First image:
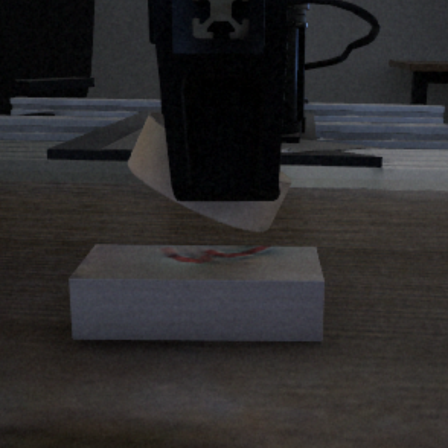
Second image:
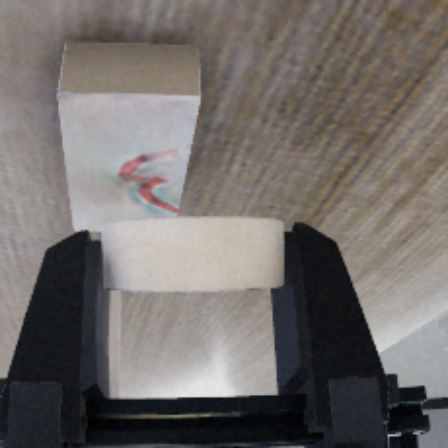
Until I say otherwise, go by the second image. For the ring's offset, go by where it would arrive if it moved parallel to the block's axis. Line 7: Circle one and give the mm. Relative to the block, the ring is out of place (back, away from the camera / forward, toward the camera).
Forward, toward the camera, 0.9 mm
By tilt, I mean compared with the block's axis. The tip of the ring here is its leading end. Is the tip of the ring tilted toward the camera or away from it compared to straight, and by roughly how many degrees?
Toward the camera, 25°
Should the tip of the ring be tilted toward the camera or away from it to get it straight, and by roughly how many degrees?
Away from the camera, 25°
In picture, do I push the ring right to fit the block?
No
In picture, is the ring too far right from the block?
Yes
